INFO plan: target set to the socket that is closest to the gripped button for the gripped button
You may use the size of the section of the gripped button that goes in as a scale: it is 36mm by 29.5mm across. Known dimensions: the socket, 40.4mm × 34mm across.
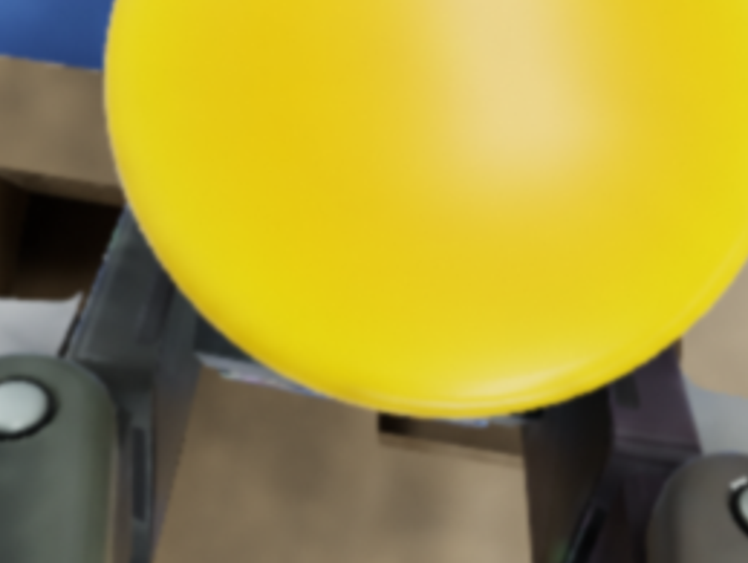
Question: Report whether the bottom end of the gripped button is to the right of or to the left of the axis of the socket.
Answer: left
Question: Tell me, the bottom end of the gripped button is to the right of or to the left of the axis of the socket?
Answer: left
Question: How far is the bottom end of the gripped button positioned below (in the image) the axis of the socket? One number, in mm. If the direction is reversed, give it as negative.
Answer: -6.0
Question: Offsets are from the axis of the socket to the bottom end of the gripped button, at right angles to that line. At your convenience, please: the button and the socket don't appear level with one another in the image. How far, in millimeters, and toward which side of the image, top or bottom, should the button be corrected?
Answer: Toward the bottom, 6.0 mm
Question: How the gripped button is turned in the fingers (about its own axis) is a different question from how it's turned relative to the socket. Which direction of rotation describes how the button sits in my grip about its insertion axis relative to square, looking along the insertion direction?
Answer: Clockwise
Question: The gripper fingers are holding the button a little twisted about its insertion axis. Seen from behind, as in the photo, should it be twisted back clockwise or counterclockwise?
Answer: Counterclockwise
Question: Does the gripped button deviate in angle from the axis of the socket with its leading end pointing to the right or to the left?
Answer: left
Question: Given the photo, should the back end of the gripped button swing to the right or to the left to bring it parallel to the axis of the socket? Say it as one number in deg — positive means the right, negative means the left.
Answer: -3
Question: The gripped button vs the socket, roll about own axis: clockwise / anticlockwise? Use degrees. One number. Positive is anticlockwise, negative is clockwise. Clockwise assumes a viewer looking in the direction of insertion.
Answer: -1
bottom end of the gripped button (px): (370,293)
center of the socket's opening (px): (528,342)
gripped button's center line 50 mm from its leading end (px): (406,190)
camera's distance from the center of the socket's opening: 14.4 cm
